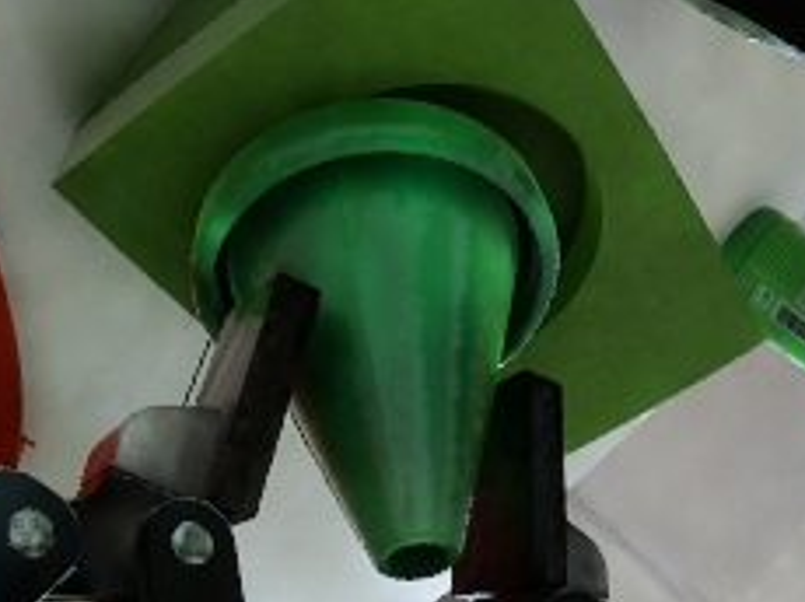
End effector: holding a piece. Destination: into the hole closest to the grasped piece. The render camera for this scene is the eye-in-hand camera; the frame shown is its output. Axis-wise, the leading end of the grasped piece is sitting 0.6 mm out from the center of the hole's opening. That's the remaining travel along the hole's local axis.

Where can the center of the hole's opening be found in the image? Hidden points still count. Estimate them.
[429, 247]
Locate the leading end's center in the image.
[373, 257]
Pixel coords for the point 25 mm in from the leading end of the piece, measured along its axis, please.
[386, 344]
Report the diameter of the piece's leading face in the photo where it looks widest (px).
354 px
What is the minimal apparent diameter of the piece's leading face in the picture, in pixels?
282 px
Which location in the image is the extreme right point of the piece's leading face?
[547, 224]
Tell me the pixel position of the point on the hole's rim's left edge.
[254, 277]
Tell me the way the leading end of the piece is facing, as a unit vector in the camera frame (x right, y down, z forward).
[-0.11, -0.51, 0.85]
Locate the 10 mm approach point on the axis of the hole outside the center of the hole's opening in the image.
[436, 278]
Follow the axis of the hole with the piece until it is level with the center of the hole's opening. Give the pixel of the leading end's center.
[373, 255]
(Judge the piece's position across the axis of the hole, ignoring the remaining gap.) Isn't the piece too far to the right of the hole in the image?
No
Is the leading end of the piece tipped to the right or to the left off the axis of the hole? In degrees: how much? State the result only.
0°
